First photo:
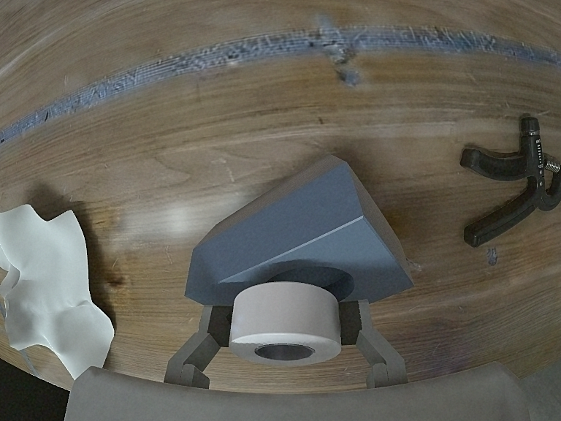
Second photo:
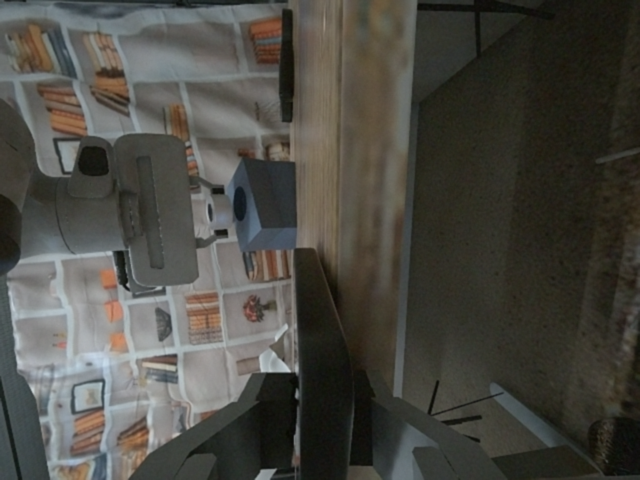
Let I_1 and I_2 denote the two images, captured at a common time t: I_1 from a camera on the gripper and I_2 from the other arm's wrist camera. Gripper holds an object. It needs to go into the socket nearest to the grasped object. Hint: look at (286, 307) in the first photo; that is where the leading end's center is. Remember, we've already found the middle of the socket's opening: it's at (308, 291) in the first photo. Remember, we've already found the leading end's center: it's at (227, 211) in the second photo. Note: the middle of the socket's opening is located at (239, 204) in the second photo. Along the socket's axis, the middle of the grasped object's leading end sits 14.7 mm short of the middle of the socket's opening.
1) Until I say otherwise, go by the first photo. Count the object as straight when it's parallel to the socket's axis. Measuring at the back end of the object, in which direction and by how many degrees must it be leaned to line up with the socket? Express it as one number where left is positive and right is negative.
-3.0°
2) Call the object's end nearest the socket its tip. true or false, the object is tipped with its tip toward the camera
false
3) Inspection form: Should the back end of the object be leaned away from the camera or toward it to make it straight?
The back end should be leaned 2.0° away from the camera.
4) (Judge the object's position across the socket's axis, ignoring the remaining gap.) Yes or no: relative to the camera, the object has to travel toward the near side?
No
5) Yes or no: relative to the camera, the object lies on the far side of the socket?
No
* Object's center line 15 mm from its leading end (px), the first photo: (285, 334)
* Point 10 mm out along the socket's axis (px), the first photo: (310, 306)
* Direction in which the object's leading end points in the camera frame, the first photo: [0.03, -0.70, 0.71]
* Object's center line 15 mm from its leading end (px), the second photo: (217, 212)
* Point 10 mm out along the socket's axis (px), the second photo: (233, 203)
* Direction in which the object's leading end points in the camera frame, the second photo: [0.79, -0.11, 0.61]
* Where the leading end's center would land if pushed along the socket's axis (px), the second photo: (236, 211)
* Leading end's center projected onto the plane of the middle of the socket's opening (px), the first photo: (285, 282)
